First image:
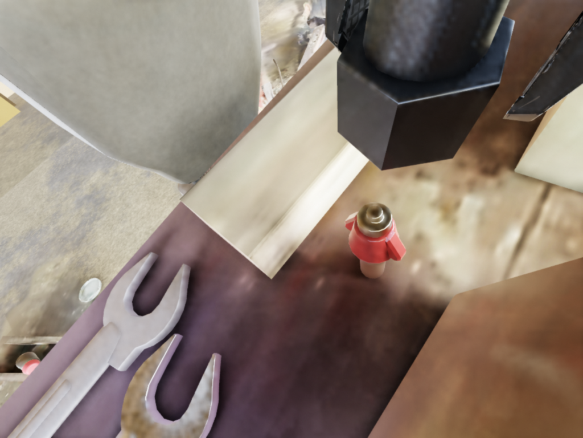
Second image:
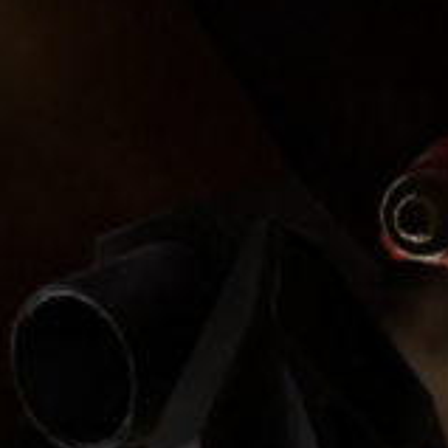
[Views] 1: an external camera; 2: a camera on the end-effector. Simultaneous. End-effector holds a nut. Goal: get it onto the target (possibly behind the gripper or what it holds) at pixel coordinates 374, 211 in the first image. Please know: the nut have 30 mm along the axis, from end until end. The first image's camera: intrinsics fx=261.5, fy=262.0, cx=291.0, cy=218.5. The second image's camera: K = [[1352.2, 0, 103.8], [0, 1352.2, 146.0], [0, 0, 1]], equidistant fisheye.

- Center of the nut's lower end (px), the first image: (400, 121)
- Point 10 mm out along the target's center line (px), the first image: (375, 193)
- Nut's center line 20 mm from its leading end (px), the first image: (432, 8)
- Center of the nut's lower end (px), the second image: (278, 299)
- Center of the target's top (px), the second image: (410, 219)
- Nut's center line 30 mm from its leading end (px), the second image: (71, 371)
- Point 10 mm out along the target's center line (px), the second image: (378, 229)
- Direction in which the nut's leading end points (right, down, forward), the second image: [0.66, -0.11, 0.74]
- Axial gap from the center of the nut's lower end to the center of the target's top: 33.4 mm
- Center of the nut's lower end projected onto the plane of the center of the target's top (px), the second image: (405, 253)
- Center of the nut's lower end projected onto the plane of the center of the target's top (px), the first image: (388, 208)
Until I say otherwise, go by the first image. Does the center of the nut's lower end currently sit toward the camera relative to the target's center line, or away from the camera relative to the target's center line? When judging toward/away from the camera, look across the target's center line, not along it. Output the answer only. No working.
Away
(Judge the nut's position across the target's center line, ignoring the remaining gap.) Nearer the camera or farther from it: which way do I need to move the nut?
Nearer the camera.
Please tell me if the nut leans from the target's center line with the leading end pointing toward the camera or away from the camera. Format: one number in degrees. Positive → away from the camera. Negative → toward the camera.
4.7
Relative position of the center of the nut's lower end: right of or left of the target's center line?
Right
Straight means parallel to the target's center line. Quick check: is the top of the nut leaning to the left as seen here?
No.
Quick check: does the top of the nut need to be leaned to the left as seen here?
Yes.
